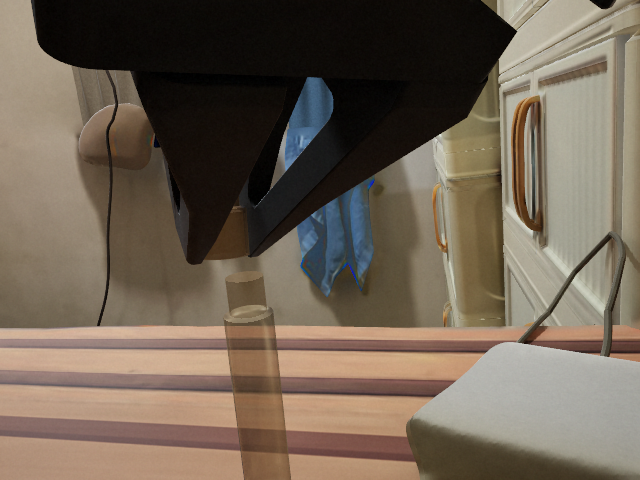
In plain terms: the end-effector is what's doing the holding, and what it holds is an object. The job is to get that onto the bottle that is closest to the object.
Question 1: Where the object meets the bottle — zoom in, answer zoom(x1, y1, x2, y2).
zoom(160, 190, 300, 330)
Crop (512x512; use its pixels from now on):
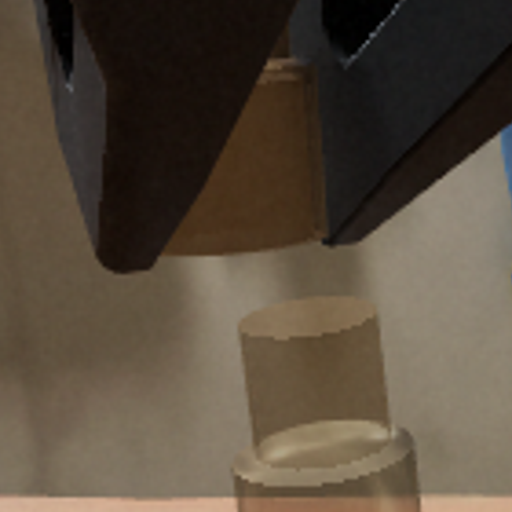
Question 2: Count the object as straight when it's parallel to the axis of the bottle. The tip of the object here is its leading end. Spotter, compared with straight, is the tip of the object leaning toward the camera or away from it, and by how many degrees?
Toward the camera, 6°
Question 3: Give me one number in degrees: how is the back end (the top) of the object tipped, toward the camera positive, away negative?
-6°
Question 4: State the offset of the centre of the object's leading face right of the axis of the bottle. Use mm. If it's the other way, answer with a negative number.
-4.7
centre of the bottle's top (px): (307, 316)
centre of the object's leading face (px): (234, 241)
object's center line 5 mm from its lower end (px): (229, 175)
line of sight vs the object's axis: 82 deg
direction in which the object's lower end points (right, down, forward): [0.06, 0.99, 0.12]
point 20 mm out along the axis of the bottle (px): (275, 55)
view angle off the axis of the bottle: 74 deg
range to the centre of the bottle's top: 15.2 cm
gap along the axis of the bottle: 6.4 mm
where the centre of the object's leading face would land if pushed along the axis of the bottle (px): (244, 323)
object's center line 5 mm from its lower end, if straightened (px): (225, 176)
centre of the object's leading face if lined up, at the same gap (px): (297, 234)
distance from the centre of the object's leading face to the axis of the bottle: 4.7 mm
